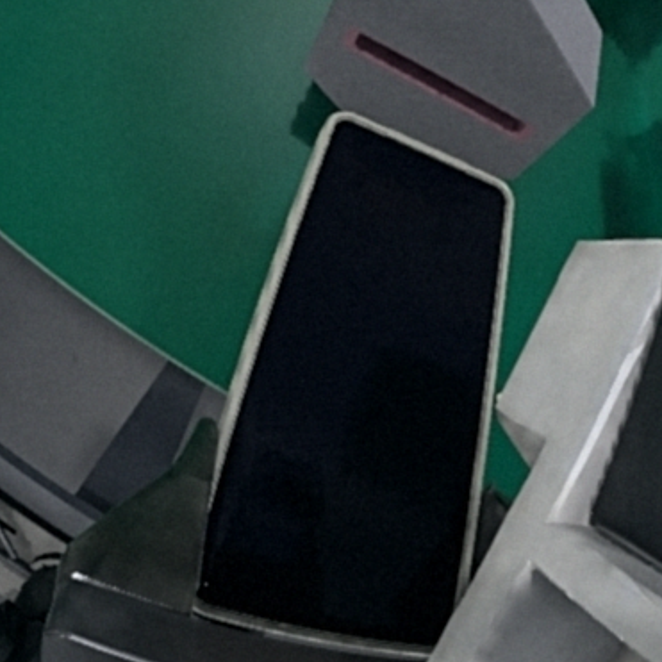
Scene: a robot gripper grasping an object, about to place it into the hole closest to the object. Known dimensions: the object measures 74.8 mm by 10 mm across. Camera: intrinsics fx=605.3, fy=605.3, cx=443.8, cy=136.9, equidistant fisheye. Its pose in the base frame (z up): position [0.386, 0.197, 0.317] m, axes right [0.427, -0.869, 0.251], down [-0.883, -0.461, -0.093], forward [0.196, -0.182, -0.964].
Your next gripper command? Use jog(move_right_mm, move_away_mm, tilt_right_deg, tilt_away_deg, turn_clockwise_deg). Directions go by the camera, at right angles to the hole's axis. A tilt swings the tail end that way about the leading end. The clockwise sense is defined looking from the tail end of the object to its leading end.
jog(-2.9, -4.2, -6, 3, -1)

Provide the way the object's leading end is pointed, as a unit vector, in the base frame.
[0.84, 0.09, -0.54]

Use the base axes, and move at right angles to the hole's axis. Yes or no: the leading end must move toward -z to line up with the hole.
No

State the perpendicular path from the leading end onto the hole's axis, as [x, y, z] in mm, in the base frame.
[1.7, 3.7, 3.1]

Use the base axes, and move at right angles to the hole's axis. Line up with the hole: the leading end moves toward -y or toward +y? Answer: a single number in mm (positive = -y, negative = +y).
-3.7

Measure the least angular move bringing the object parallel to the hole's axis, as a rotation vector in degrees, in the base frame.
[-2, -4, -4]
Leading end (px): (423, 152)
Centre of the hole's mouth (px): (440, 86)
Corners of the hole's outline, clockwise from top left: (359, 31), (528, 124), (514, 138), (350, 48)
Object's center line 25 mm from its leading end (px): (411, 207)
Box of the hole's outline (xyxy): [350, 31, 528, 138]
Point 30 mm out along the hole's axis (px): (418, 142)
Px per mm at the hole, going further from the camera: 1.8
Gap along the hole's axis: 30.3 mm
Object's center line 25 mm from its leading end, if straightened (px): (403, 207)
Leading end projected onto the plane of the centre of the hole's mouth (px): (444, 95)
